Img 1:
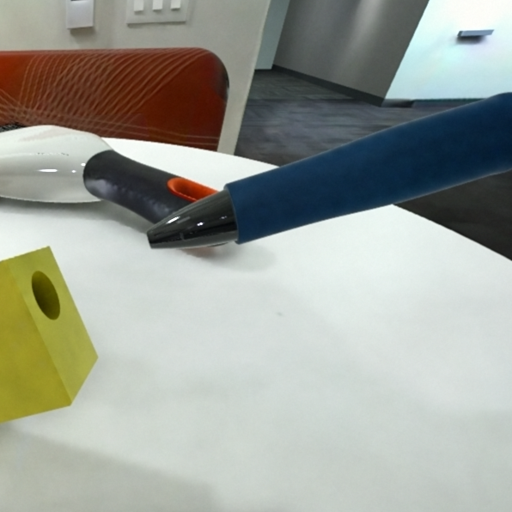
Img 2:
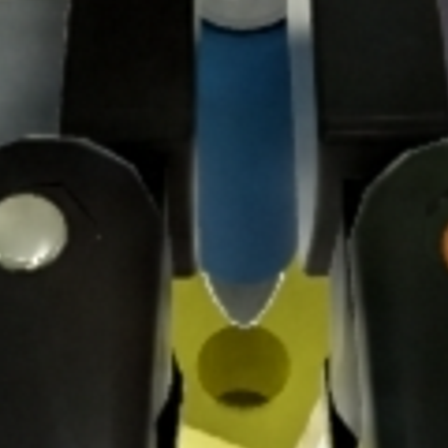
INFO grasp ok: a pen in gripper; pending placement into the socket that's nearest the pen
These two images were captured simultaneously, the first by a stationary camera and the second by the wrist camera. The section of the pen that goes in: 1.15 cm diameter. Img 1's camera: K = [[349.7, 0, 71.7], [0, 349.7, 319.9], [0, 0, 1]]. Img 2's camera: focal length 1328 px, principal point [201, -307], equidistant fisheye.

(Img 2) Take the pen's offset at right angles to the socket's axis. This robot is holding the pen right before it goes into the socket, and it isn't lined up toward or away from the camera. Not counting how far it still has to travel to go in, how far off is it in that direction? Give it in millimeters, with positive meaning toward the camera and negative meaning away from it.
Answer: +2.8 mm

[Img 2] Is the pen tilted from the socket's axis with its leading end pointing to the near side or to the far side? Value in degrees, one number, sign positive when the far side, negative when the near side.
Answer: -7
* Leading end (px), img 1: [148, 240]
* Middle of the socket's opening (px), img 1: [46, 295]
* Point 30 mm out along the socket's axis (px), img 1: [172, 244]
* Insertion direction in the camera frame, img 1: [-0.87, 0.31, 0.39]
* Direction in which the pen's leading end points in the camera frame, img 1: [-0.92, 0.22, 0.32]
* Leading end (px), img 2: [243, 312]
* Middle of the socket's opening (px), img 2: [243, 365]
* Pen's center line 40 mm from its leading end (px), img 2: [245, 94]
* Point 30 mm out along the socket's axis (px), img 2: [246, 276]
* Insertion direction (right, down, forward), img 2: [0.01, 0.75, 0.66]
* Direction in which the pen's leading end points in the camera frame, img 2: [0.02, 0.83, 0.56]
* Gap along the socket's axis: 26.1 mm
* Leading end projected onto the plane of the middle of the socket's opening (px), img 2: [241, 385]
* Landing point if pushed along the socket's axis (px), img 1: [40, 285]

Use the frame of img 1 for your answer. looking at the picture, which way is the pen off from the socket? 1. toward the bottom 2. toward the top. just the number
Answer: 2

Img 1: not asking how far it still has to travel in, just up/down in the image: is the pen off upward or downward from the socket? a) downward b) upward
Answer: b
